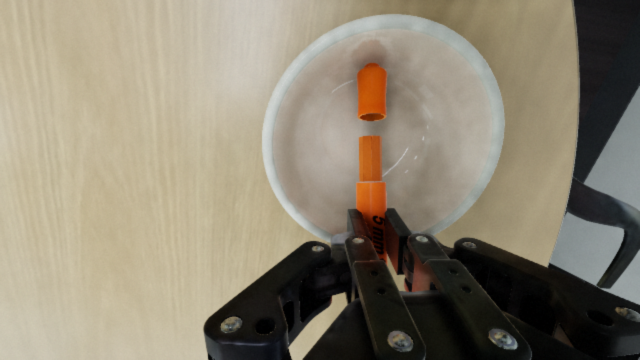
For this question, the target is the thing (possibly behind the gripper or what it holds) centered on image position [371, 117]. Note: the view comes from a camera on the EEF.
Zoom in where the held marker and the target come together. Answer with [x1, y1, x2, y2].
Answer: [330, 80, 450, 200]
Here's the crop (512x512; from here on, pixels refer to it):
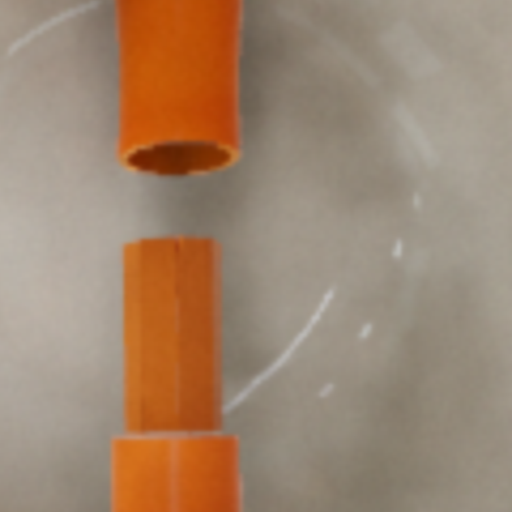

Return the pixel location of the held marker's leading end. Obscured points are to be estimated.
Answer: [171, 243]

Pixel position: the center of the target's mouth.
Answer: [178, 158]

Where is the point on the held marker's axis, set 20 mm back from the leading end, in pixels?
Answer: [173, 386]

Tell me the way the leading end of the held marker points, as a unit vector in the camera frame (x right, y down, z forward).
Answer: [-0.02, -1.00, -0.01]

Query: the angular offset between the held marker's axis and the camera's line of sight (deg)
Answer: 82.0

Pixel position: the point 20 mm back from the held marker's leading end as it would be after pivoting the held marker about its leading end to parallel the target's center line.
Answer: [171, 386]

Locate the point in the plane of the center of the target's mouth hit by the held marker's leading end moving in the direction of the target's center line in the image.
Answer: [171, 149]

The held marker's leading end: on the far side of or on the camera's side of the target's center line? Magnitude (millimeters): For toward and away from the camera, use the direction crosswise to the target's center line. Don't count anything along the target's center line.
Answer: 4.9 mm to the camera's side

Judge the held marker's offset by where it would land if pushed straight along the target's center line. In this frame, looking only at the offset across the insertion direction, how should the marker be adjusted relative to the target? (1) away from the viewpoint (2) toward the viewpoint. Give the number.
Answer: 1

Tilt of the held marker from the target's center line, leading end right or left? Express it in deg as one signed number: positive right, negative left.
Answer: -0.9

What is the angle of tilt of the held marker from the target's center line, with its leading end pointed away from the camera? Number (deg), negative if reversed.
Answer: -5.0
